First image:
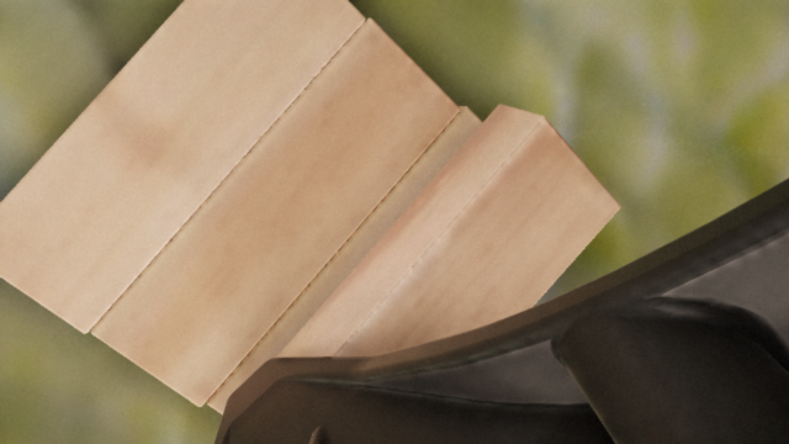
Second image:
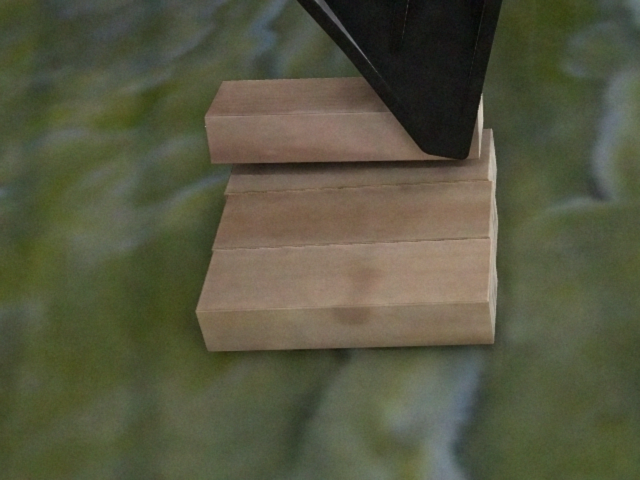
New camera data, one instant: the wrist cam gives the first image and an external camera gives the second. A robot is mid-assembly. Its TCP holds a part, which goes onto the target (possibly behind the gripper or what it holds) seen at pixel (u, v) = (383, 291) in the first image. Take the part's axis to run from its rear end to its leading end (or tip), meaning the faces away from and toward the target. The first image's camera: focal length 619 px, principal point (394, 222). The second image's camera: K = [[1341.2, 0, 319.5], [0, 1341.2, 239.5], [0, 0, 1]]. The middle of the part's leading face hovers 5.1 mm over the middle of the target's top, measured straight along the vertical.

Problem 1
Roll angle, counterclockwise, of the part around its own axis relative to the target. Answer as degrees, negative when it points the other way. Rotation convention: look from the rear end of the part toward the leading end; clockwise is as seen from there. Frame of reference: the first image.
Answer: 1
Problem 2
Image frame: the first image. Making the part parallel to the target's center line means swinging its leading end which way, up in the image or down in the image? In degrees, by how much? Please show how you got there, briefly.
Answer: Leading end at (405, 295)
10 mm back along its center line: (425, 319)
If it were straight, that would be at (421, 311)
The difference has a component of 8.3 px down in the image
At about 5.57 px/mm, that's 8.3 / 5.57 = 1.5 mm
Its rear end leans asin(1.5 / 10) = 9° that way, so its leading end points up in the image
Answer: 9° down
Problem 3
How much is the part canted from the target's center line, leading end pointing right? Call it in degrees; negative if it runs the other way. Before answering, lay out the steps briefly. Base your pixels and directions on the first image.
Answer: Leading end at (405, 295)
10 mm back along its center line: (425, 319)
If it were straight, that would be at (421, 311)
The difference has a component of 4.7 px right
At about 5.56 px/mm, that's 4.7 / 5.56 = 0.8 mm
Its rear end leans asin(0.8 / 10) = 5° that way, so its leading end points left
Answer: -5
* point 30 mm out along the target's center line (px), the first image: (431, 345)
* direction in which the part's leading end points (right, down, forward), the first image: [-0.33, -0.30, 0.89]
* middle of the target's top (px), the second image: (358, 160)
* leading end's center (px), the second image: (348, 142)
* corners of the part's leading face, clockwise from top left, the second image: (228, 126), (483, 120), (479, 159), (210, 164)
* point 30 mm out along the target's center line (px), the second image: (341, 71)
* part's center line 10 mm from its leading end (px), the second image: (345, 110)
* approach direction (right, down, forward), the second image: [0.17, 0.76, 0.62]
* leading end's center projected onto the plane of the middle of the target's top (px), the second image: (351, 156)
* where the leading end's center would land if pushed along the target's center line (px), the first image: (398, 288)
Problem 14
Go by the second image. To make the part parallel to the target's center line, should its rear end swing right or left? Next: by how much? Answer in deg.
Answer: 5° left
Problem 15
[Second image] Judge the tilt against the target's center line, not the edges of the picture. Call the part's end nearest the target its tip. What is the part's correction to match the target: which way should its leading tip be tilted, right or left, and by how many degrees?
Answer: Right, 5 degrees
